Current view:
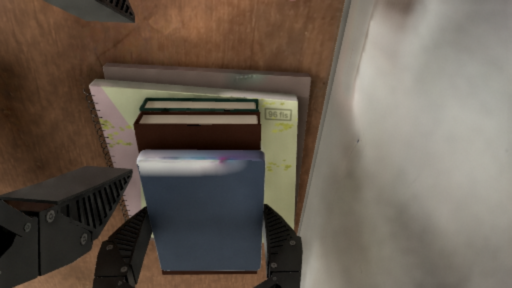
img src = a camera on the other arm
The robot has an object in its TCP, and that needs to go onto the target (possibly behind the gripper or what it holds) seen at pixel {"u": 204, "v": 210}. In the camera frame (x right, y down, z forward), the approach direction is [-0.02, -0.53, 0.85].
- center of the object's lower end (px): (207, 212)
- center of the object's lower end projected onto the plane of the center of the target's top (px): (208, 205)
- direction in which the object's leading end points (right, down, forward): [-0.02, -0.58, 0.81]
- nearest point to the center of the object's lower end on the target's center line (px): (203, 217)

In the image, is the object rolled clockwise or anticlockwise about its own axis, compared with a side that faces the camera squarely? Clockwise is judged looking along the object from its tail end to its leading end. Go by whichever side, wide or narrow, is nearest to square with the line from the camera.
anticlockwise
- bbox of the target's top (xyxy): [132, 123, 262, 275]

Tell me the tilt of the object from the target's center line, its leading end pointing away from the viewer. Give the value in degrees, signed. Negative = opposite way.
-4

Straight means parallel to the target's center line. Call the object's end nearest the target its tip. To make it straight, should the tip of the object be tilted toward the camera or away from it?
The tip should be tilted 4° away from the camera.
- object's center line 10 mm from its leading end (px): (206, 220)

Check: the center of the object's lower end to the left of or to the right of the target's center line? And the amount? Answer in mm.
right, 3.4 mm

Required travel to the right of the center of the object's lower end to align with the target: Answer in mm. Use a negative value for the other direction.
-3.4
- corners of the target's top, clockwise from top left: (132, 123), (262, 124), (257, 274), (161, 275)

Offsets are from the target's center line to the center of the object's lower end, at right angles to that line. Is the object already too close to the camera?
Yes

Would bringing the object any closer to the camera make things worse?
Yes
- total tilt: 4 degrees
